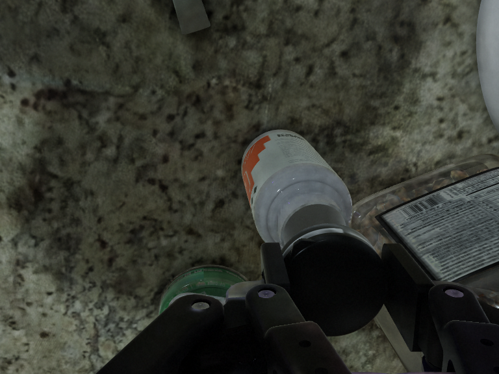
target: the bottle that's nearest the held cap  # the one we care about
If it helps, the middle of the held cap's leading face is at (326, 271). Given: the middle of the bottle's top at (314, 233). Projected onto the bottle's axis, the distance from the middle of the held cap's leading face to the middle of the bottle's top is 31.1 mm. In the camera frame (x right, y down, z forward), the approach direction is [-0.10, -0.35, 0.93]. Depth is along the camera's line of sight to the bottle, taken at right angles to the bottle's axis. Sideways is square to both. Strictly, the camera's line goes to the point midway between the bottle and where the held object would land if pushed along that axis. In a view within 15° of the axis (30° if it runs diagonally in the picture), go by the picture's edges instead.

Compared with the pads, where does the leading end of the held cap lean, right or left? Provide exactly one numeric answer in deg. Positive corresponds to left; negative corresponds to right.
-1
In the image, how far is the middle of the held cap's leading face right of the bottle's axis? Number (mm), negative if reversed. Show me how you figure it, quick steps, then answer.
Leading end at (326, 271), bottle at (314, 233)
Gap along the axis ≈ 31.1 mm
Pushed straight on, it lands at (308, 235)
Its miss has a component of 6.7 px left
Scale that way ≈ 2.21 px/mm
Offset = 6.7 / 2.21 = 3.0 mm
=> -3.0
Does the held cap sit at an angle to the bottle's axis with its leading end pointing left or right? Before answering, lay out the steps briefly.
Leading end at (326, 271)
10 mm back along its center line: (330, 283)
If it were straight, that would be at (333, 286)
The difference has a component of 1.5 px left
At about 2.74 px/mm, that's 1.5 / 2.74 = 0.5 mm
Its rear end leans asin(0.5 / 10) = 3° that way, so its leading end points right
=> right
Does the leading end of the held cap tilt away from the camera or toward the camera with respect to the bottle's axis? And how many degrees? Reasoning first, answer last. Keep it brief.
If it were straight, the held cap would be seen about 35° from end-on
It's seen about 27° from end-on
Its rear end leans 35 - 27 = 8° toward the camera, so its leading end points away from the camera
=> away, 8°
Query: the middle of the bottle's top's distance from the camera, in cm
20.3 cm
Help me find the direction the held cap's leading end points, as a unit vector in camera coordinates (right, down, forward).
[0.01, -0.25, 0.97]
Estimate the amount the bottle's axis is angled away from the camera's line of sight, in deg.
30°
